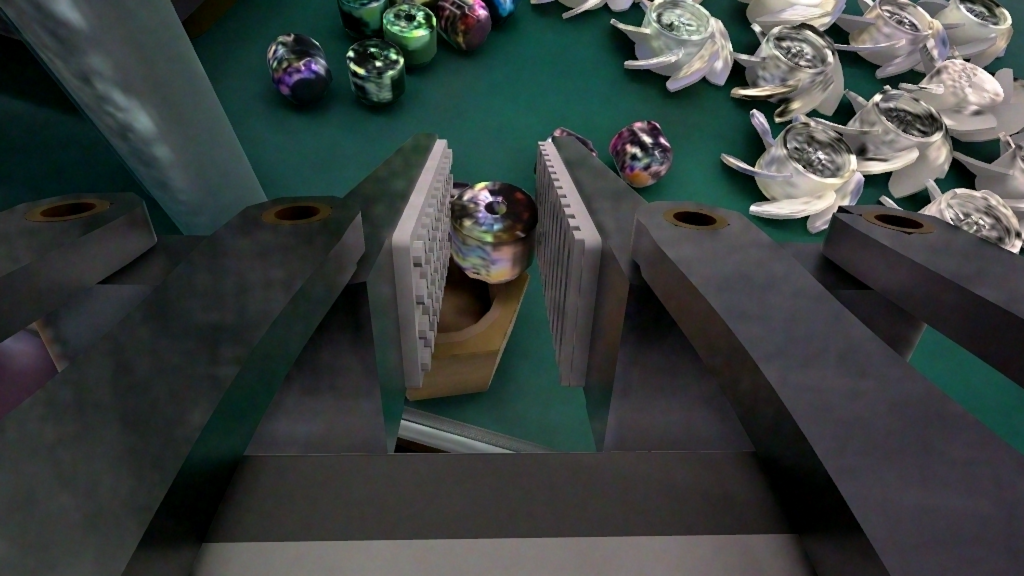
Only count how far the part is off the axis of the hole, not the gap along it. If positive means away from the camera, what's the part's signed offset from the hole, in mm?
+4.9 mm

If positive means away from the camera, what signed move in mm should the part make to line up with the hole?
-4.9 mm

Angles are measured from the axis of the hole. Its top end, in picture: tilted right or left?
left

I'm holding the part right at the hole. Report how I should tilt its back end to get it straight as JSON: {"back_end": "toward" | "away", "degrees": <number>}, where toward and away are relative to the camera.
{"back_end": "toward", "degrees": 12}

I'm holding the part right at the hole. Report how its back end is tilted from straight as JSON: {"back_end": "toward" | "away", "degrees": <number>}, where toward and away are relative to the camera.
{"back_end": "away", "degrees": 12}

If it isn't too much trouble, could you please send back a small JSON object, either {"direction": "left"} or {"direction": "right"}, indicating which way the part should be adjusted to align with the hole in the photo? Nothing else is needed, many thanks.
{"direction": "left"}
